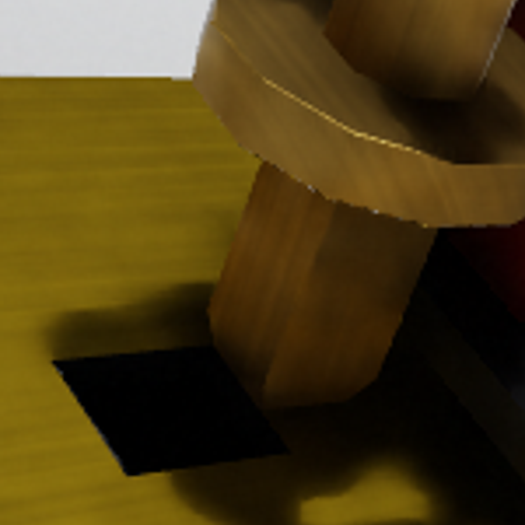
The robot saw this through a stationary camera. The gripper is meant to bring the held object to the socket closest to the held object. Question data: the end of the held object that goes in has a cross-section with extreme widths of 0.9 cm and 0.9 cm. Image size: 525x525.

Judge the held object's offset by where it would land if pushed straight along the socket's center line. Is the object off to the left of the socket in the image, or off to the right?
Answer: It's off to the right.
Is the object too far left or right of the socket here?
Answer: right
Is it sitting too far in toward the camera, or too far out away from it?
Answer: Too far out away from it
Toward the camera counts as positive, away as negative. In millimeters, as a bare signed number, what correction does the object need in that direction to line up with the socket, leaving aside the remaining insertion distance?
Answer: 5.8
